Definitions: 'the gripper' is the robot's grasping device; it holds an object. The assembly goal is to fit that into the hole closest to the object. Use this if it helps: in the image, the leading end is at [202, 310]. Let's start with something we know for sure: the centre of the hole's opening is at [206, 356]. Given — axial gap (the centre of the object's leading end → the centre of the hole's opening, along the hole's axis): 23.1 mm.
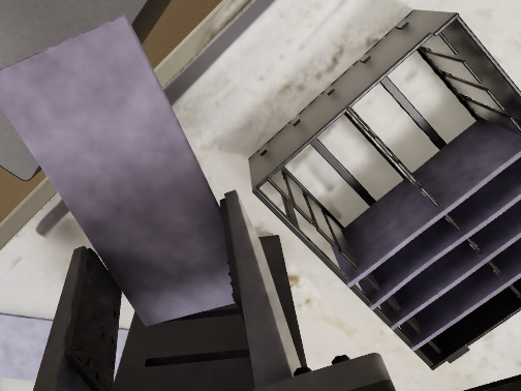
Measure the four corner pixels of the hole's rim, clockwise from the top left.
[146, 358], [268, 346], [269, 355], [144, 367]

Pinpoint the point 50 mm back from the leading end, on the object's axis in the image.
[142, 204]

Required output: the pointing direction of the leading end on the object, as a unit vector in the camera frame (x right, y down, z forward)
[0.39, 0.81, 0.43]

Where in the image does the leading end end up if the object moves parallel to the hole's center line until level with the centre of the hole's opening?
[211, 361]

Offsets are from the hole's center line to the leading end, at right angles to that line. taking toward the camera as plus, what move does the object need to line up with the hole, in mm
-3.3 mm

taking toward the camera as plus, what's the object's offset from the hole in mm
+3.3 mm

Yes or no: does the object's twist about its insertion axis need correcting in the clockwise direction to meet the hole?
No

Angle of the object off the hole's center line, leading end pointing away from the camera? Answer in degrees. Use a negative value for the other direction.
8

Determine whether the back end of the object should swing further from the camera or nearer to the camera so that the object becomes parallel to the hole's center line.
further

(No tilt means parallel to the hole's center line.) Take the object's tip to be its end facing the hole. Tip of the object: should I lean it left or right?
Left.

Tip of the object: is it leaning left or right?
Right.

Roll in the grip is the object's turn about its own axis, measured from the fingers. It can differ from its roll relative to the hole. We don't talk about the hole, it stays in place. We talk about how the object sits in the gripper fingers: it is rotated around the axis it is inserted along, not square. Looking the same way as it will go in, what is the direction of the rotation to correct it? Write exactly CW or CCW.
CCW

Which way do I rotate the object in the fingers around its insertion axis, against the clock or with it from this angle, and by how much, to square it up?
Against the clock, 6°
